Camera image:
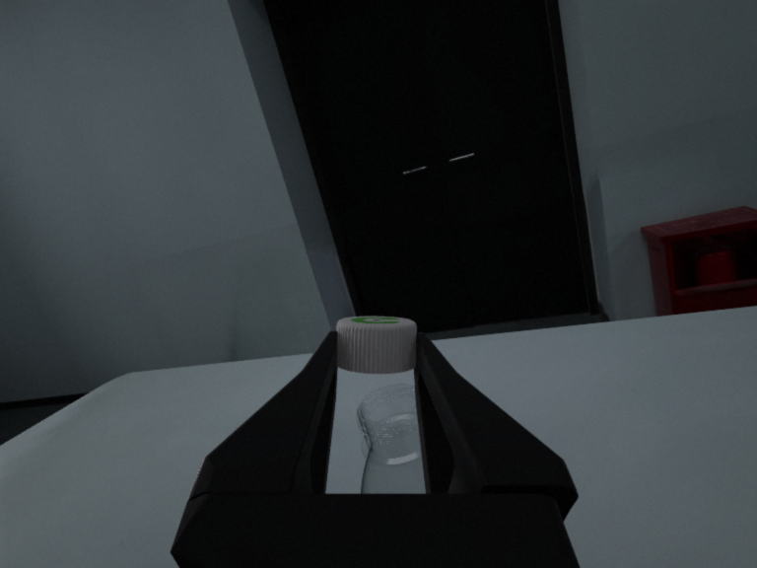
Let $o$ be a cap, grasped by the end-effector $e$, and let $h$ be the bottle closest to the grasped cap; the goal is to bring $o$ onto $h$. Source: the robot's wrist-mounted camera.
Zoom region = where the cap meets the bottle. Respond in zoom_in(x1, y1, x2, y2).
zoom_in(290, 280, 470, 460)
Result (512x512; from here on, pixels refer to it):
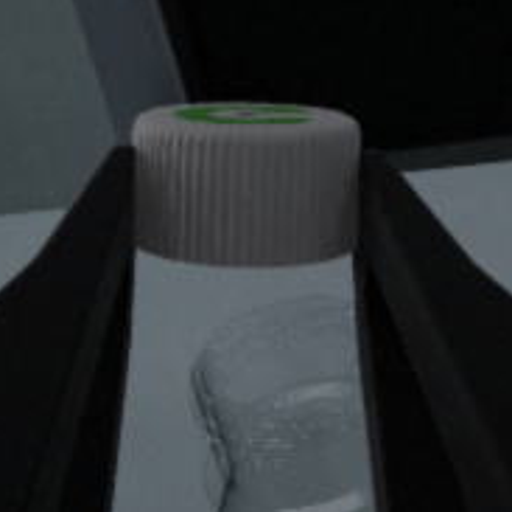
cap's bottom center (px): [244, 238]
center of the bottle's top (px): [283, 347]
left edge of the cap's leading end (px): [129, 237]
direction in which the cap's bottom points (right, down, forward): [-0.02, 1.00, 0.03]
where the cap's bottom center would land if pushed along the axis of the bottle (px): [276, 348]
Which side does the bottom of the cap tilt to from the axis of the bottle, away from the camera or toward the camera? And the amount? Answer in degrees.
11° toward
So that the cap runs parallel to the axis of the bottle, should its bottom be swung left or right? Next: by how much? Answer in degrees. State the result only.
17° right
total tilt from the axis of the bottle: 21°
